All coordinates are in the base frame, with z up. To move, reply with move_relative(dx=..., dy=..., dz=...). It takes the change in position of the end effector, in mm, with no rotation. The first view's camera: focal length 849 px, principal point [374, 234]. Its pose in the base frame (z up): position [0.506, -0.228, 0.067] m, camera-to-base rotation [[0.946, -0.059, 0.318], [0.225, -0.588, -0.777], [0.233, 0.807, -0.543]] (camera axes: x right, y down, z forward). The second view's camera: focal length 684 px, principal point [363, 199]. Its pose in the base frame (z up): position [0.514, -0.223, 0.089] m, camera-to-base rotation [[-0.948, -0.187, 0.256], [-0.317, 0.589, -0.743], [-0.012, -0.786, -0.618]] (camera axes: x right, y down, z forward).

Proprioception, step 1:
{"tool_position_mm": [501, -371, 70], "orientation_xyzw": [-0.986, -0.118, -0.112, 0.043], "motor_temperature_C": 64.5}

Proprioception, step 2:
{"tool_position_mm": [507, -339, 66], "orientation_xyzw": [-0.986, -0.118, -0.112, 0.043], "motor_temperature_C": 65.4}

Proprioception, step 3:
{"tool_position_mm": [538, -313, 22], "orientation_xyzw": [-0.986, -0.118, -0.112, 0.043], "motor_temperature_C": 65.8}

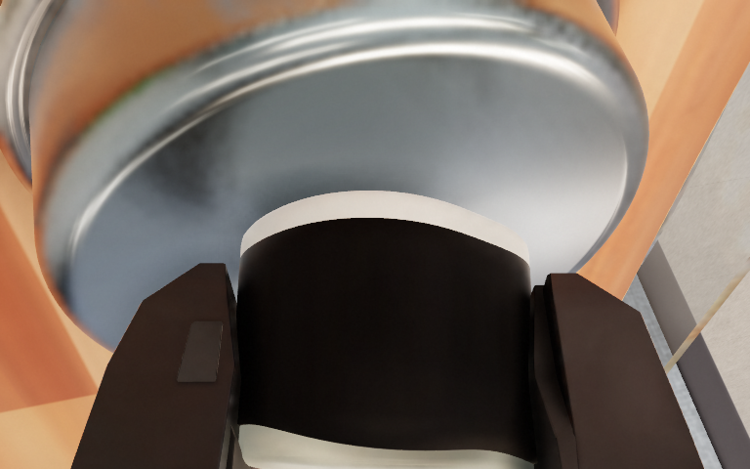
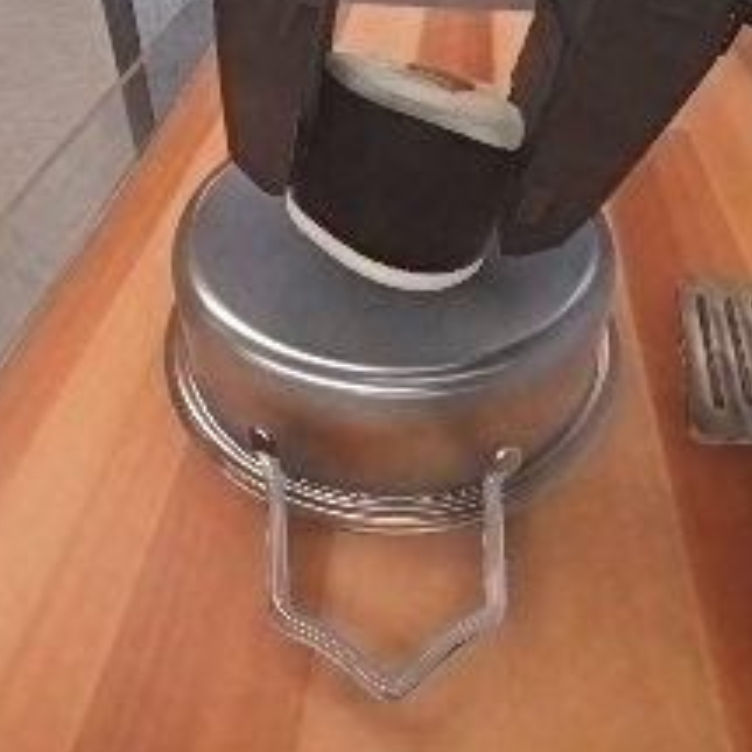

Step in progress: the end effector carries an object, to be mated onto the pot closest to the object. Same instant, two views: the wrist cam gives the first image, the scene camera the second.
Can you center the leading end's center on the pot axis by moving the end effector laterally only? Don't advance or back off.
move_relative(dx=3, dy=-16, dz=0)

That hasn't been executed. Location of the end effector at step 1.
[501, -371, 70]

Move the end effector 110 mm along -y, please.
move_relative(dx=0, dy=-110, dz=0)

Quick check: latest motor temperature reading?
65.8 C
